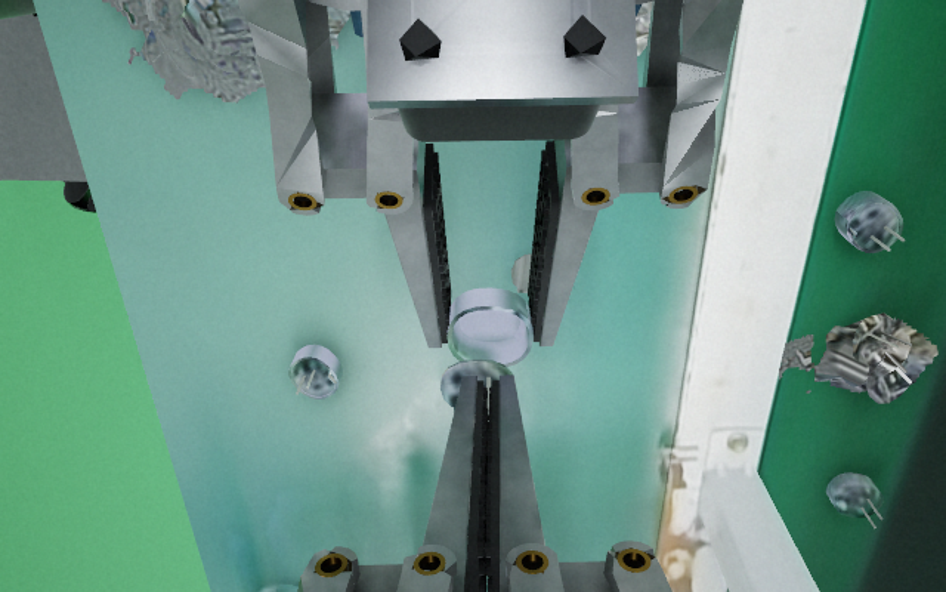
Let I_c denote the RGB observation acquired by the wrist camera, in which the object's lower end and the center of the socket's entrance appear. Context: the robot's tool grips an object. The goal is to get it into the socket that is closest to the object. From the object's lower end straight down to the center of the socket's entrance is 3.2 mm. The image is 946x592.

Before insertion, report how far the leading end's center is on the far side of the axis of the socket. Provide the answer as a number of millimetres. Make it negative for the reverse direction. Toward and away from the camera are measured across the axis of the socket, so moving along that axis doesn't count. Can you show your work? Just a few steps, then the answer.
Leading end at (477,385), socket at (490,337)
Gap along the axis ≈ 3.2 mm
Pushed straight in, it lands at (477,379)
Its miss has a component of 41.7 px further from the camera
Scale that way ≈ 2.63 px/mm
Offset = 41.7 / 2.63 = 15.9 mm
Answer: 15.9

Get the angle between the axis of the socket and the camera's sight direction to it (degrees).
32

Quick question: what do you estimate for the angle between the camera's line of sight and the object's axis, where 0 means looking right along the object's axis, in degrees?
36

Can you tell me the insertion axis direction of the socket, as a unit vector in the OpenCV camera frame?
[0.01, -0.47, 0.88]

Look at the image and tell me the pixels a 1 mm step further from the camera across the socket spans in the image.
2.7
